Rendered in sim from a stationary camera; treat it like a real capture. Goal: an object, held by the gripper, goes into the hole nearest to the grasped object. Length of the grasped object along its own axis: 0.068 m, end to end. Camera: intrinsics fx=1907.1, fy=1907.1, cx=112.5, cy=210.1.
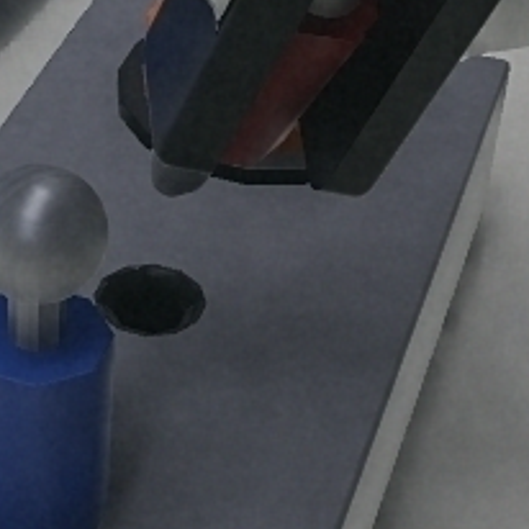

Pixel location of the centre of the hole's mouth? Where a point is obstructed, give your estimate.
[149, 299]

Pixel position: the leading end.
[167, 181]

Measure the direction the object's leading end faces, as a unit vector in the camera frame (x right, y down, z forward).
[-0.34, 0.48, 0.81]

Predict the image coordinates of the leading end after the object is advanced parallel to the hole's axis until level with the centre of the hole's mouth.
[160, 294]

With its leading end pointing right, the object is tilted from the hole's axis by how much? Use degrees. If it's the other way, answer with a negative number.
-19

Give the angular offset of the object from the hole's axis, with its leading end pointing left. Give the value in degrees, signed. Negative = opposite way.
19

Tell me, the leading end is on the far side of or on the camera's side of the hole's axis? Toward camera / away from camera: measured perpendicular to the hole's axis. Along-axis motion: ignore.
far side

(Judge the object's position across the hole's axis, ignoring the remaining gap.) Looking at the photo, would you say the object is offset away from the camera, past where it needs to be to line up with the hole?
Yes

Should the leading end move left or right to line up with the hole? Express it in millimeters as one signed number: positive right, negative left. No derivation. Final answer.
-1

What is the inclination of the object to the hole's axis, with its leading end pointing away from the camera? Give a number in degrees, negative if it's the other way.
21
